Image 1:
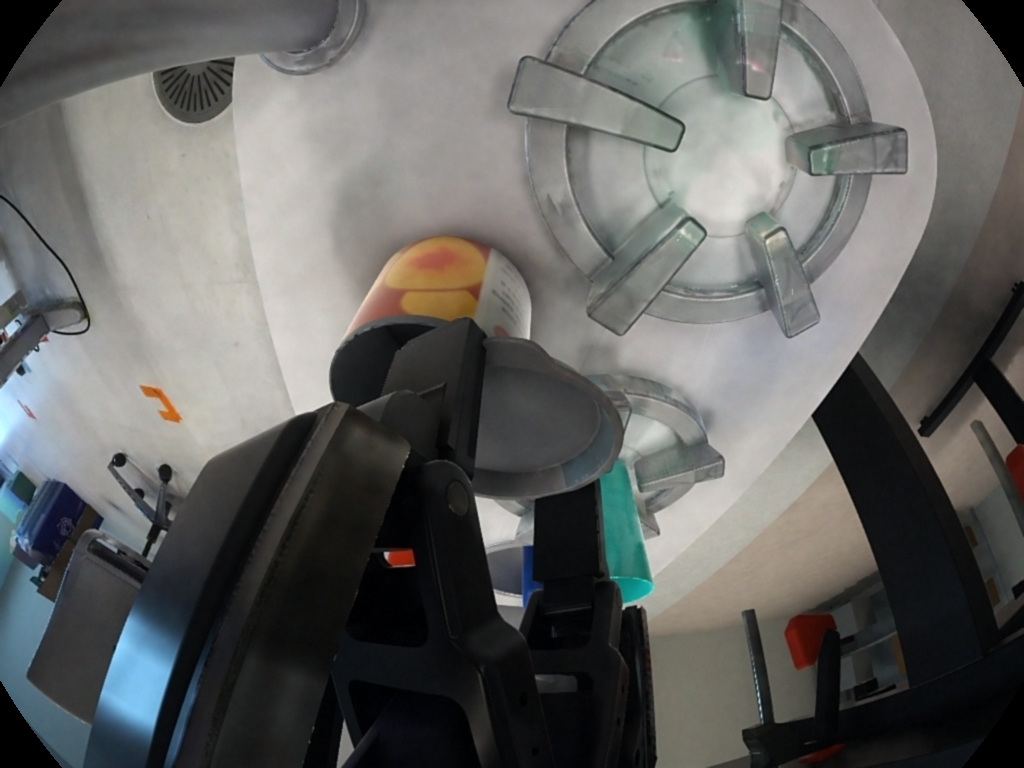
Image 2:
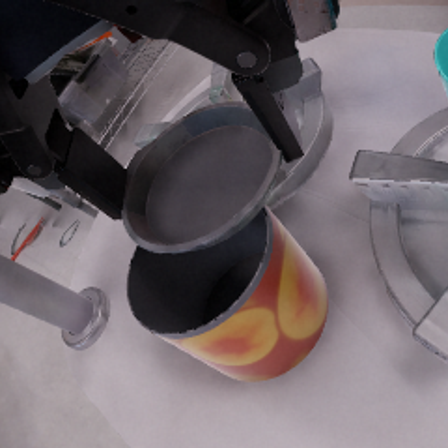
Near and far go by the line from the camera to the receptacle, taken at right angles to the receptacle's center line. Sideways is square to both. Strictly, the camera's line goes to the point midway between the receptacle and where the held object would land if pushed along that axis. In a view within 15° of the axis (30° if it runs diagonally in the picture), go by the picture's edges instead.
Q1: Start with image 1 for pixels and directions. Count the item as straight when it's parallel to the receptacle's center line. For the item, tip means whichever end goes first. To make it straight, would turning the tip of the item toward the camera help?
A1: No
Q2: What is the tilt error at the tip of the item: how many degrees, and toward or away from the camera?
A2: 4° toward the camera
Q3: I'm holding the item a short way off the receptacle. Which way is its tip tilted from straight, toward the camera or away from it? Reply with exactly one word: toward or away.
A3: toward
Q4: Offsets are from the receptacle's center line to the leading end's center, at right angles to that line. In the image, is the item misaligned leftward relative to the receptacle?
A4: No
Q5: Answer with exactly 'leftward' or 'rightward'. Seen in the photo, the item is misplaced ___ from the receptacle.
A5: rightward
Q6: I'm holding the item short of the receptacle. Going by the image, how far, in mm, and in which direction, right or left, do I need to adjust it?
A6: 24.6 mm, left
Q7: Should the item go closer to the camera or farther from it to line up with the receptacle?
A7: Farther
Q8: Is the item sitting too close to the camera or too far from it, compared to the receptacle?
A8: Too close
